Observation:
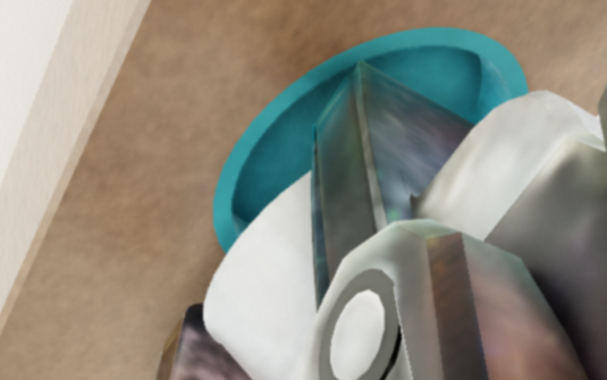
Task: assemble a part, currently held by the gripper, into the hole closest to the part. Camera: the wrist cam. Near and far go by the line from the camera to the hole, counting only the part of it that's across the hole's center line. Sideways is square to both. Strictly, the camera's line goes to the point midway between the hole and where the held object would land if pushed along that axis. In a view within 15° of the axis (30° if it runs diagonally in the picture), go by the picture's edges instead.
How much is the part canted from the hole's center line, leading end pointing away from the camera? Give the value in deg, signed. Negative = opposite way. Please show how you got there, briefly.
If it were straight, the part would be seen about 56° from end-on
It's seen about 67° from end-on
Its rear end leans 67 - 56 = 11° farther from the camera, so its leading end points closer to the camera
=> -11
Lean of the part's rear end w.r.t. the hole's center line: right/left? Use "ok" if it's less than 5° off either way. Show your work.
Leading end at (313, 244)
10 mm back along its center line: (377, 315)
If it were straight, that would be at (353, 322)
The difference has a component of 23.7 px right
At about 10.44 px/mm, that's 23.7 / 10.44 = 2.3 mm
Its rear end leans asin(2.3 / 10) = 13° that way, so its leading end points left
=> Right
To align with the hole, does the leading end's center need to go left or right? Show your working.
Leading end at (313, 244), hole at (375, 171)
Gap along the axis ≈ 4.4 mm
Pushed straight in, it lands at (297, 213)
Its miss has a component of 88.4 px left
Scale that way ≈ 9.55 px/mm
Offset = 88.4 / 9.55 = 9.3 mm
=> Right
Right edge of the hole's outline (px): (512, 95)
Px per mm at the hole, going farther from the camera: 5.7
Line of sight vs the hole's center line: 54°
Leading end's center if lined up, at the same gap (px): (393, 201)
